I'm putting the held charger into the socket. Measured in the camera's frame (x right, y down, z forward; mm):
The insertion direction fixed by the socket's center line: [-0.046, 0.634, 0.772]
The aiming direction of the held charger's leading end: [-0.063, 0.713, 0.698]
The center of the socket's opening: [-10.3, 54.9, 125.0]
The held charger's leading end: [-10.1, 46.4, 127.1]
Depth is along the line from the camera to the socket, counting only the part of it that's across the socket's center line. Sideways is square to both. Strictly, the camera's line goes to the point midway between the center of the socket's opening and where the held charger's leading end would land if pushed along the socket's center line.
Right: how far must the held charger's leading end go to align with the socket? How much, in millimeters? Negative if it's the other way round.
-0.8

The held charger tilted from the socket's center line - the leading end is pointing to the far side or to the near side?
Near side

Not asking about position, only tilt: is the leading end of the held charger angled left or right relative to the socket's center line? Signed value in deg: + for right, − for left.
-2

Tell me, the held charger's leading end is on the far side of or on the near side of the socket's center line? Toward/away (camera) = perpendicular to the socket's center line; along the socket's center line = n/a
Far side
